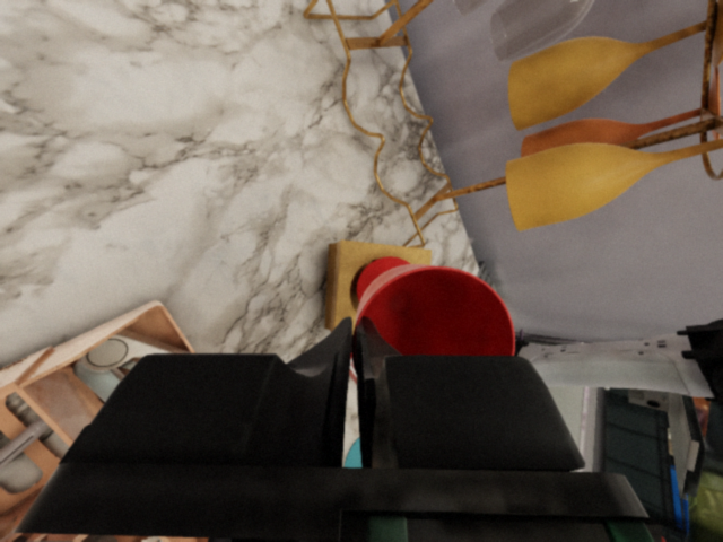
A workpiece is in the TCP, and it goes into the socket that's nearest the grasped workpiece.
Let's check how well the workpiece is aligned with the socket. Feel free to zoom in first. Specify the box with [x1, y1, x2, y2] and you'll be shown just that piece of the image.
[310, 120, 590, 400]
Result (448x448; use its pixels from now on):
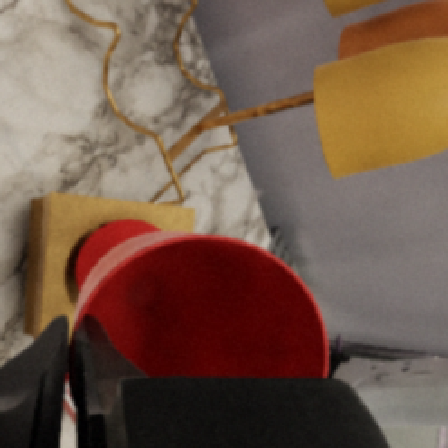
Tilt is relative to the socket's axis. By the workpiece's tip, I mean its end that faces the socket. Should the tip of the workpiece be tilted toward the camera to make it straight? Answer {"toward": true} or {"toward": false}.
{"toward": true}
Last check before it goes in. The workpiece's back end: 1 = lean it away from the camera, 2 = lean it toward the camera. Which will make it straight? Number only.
1
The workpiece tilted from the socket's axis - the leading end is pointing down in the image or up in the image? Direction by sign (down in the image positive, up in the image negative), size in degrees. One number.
-9
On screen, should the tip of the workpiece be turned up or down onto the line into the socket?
down
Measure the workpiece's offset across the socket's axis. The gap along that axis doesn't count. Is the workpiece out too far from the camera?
Yes
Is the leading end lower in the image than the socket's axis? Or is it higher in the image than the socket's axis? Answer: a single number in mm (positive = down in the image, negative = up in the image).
-4.8
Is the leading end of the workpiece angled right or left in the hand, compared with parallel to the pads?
left
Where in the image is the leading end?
(128, 271)
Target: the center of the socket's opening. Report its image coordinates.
(117, 275)
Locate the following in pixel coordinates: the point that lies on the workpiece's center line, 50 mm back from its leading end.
(139, 286)
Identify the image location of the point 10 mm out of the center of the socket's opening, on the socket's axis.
(122, 277)
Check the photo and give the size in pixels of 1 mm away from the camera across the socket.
1.3
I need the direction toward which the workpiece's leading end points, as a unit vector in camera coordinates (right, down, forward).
[-0.03, -0.11, 0.99]
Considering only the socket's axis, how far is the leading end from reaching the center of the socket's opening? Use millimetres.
Hard to tell at this size: roughly 0 to 30 mm. A closer look would help.
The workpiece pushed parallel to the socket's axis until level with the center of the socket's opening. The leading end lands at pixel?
(123, 270)
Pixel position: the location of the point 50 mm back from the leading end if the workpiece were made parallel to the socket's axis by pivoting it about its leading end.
(156, 278)
